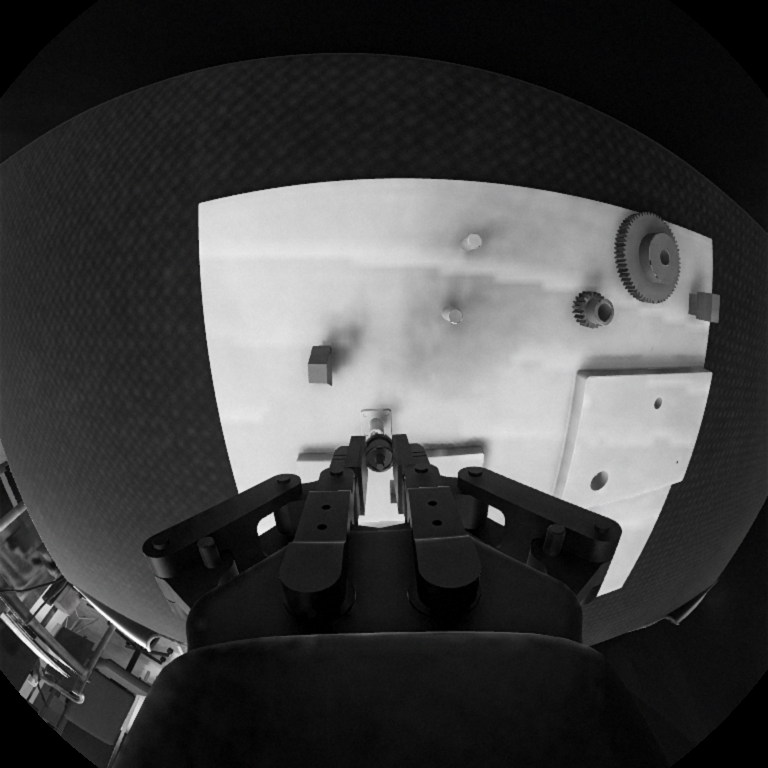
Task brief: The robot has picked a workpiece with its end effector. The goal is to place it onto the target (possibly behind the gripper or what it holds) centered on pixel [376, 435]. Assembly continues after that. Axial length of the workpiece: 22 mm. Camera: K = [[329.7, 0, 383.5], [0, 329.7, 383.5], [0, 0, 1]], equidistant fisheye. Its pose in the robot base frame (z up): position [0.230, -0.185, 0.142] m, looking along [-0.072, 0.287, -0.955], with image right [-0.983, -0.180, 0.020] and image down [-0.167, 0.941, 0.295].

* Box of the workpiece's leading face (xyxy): [364, 433, 394, 459]
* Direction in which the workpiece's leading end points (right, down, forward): [-0.02, -0.22, 0.97]
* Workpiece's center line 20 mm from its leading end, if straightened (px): (379, 467)
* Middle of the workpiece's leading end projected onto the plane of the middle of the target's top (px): (379, 432)
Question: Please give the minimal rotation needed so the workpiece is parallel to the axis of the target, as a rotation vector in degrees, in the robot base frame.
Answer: [-4, -1, 0]
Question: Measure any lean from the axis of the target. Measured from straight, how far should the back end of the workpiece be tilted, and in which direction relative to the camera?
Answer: 4°, away from the camera
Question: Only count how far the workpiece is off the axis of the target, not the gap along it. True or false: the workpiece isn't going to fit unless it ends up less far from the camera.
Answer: False
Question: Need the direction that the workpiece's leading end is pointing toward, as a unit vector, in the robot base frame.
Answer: [-0.01, 0.07, -1.00]
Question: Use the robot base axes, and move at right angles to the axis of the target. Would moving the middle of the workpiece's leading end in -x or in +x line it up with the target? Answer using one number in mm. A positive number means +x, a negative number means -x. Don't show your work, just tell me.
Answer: 1.2
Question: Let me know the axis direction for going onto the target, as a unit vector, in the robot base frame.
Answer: [0.00, 0.00, -1.00]
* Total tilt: 4°
